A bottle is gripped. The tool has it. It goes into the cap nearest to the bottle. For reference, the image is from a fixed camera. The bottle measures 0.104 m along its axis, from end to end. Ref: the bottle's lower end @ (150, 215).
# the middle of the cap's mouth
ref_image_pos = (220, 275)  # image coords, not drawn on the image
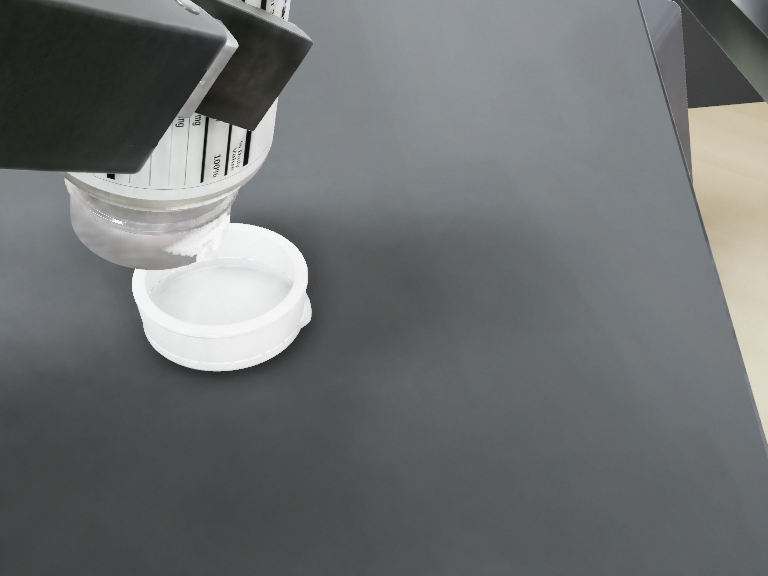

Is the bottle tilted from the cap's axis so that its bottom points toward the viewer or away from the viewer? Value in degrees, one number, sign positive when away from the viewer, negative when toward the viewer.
6
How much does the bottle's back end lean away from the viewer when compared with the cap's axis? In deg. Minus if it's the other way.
-6
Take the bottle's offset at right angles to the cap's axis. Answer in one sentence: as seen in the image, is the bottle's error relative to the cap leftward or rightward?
Its error is leftward.
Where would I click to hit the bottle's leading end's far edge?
(147, 163)
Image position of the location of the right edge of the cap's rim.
(295, 267)
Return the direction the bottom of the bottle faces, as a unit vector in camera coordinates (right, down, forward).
[-0.15, 0.70, 0.70]
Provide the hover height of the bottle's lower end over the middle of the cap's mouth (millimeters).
20
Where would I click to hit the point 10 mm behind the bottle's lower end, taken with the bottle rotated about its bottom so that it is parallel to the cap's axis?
(146, 178)
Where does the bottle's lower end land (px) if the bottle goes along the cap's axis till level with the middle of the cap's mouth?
(159, 284)
